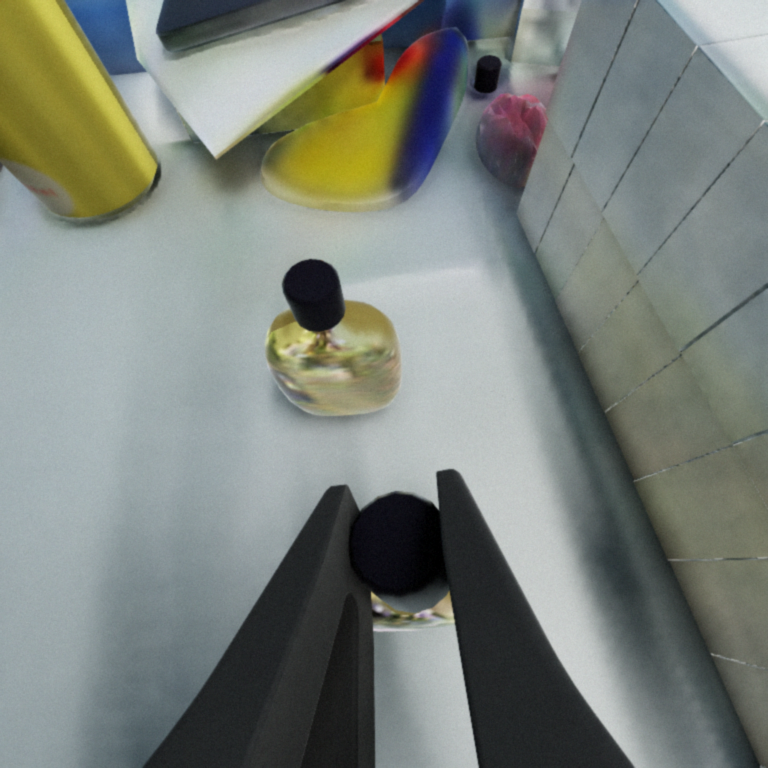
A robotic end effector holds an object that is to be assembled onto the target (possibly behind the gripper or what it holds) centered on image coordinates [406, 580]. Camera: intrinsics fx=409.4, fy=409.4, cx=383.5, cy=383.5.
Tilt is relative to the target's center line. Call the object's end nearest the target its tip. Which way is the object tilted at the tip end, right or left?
Right
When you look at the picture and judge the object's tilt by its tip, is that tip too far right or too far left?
The tip is too far right.
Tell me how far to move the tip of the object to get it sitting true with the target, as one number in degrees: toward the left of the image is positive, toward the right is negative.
10°
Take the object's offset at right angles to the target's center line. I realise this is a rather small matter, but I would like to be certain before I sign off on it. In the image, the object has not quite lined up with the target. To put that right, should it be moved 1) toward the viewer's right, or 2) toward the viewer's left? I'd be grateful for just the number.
2
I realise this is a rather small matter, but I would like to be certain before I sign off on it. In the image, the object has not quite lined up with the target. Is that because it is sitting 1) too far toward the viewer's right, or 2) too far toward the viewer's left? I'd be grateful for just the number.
1
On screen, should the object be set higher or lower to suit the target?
lower
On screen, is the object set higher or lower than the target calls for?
higher
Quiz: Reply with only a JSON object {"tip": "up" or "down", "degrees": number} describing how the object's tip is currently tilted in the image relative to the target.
{"tip": "down", "degrees": 13}
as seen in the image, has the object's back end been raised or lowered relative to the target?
it's been raised.
